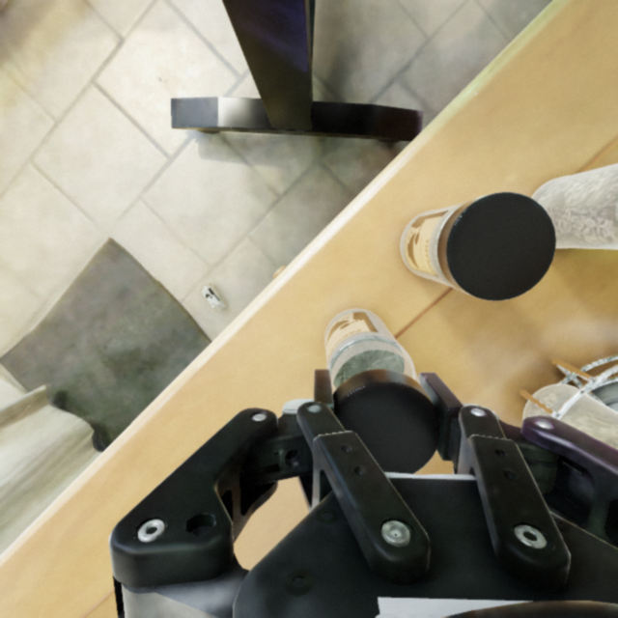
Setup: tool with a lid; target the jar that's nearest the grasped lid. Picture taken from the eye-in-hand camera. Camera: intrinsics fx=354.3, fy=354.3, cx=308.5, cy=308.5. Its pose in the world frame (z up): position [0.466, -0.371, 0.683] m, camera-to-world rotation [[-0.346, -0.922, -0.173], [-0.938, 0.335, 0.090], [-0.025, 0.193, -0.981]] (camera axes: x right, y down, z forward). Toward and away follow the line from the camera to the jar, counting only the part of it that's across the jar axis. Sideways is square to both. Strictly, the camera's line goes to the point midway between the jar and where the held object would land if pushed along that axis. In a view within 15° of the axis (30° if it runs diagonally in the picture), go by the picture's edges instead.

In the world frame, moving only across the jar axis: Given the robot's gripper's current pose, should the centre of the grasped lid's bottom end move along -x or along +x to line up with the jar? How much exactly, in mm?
+x, 5.4 mm

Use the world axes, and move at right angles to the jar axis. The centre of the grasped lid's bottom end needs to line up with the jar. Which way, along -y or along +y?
-y

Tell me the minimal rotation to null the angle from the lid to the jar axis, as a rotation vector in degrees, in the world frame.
[2, 3, 0]

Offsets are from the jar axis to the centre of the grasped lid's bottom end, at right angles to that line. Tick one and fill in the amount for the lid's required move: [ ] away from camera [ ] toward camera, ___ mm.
Toward camera, 5.4 mm

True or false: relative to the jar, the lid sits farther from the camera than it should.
True

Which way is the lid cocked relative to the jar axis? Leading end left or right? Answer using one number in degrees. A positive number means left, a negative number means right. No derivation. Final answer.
-2

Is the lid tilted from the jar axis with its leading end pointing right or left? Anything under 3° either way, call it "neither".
neither

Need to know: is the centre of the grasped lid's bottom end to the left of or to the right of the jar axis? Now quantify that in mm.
left, 2.6 mm

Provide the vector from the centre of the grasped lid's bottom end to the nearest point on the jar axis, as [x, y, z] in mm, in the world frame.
[5.4, -2.5, 0.0]

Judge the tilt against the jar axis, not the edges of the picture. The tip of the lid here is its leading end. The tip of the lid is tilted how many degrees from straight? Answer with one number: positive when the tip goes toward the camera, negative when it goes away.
+3°

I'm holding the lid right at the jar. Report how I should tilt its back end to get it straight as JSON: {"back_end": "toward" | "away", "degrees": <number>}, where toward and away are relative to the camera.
{"back_end": "toward", "degrees": 3}

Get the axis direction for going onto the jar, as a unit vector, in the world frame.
[0.00, 0.00, -1.00]
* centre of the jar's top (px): [371, 379]
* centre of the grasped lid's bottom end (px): [378, 417]
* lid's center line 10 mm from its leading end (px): [382, 431]
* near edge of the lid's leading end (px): [362, 371]
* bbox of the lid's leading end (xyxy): [326, 369, 432, 461]
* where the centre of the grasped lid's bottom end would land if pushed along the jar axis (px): [369, 391]
